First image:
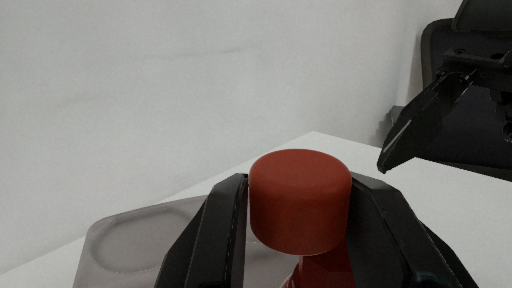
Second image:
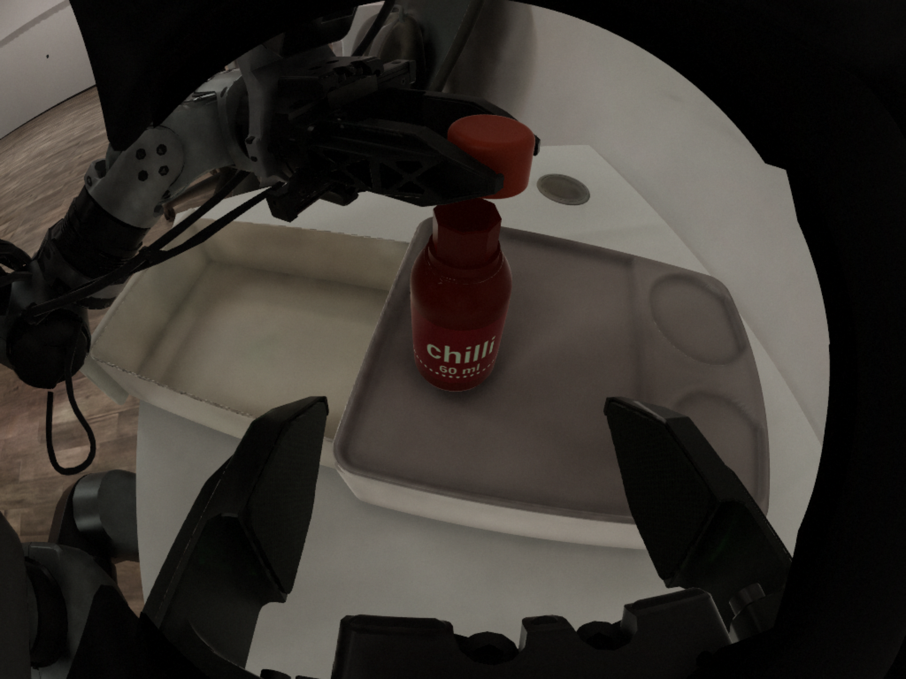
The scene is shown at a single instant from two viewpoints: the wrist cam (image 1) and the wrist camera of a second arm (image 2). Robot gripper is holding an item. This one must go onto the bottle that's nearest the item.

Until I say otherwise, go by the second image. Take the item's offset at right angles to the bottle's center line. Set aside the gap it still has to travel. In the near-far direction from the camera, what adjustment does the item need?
Move it nearer the camera.
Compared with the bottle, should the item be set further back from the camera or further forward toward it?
Further forward
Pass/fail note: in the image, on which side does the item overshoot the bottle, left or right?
Right
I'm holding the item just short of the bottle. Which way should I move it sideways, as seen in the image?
Left.
